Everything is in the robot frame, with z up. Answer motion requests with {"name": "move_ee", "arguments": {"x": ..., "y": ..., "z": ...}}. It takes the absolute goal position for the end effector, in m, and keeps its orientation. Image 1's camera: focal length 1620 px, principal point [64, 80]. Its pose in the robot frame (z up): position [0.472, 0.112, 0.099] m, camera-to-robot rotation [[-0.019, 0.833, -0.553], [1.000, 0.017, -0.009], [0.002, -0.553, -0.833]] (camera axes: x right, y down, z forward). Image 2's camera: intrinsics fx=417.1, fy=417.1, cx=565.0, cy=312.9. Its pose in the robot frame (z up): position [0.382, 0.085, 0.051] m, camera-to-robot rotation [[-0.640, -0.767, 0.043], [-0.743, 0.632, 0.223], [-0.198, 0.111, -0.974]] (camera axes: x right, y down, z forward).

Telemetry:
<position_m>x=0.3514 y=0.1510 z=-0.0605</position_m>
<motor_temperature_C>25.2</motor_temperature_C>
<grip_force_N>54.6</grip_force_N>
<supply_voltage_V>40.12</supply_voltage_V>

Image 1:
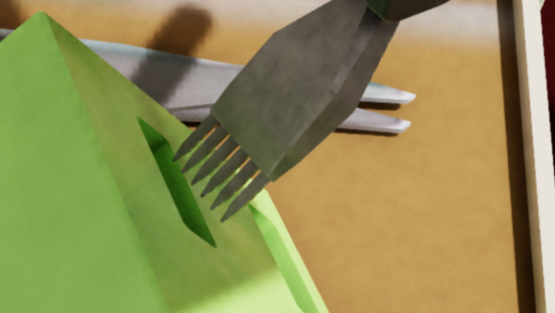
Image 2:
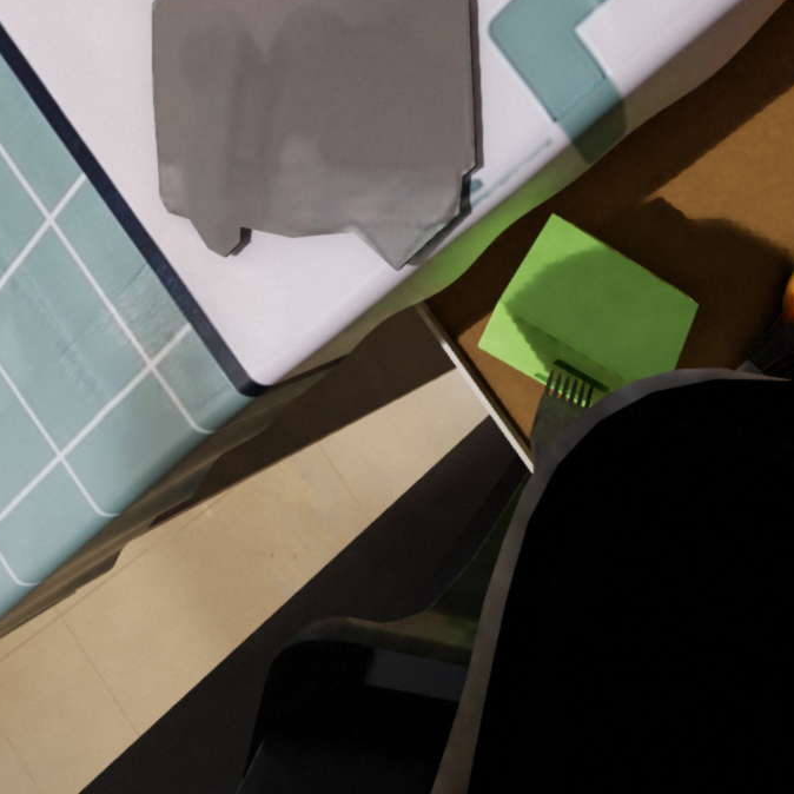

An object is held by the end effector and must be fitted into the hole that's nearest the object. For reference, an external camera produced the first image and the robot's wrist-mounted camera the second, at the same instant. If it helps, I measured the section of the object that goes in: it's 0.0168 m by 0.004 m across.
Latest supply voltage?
40.12 V
